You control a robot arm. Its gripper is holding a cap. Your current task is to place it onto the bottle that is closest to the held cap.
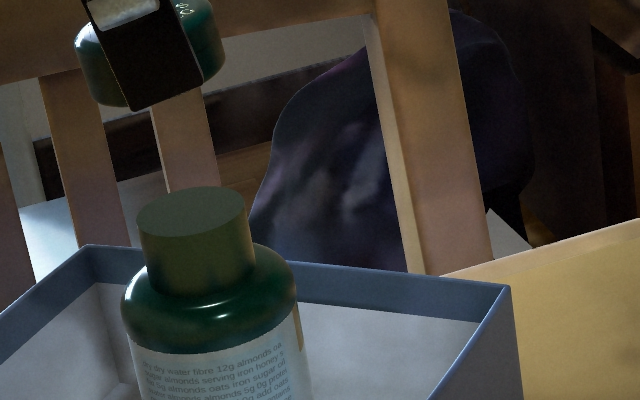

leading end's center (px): (158, 77)
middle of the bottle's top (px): (190, 210)
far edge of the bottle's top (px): (185, 188)
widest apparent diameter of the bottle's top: 110 px
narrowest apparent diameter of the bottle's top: 47 px
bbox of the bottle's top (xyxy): [135, 186, 244, 236]
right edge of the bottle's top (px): (244, 199)
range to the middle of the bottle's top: 54.1 cm
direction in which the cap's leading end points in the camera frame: [0.24, 0.88, 0.42]
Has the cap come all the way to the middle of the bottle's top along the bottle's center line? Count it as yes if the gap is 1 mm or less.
no
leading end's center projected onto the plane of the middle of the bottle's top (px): (181, 187)
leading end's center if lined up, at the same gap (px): (167, 98)
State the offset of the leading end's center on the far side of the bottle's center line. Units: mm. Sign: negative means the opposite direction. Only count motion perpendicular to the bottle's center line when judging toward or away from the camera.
17
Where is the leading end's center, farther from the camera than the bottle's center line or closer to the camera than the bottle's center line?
farther
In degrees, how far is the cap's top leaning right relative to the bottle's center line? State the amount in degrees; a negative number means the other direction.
-5.2
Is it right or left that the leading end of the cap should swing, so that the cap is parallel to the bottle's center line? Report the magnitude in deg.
left, 5.2°
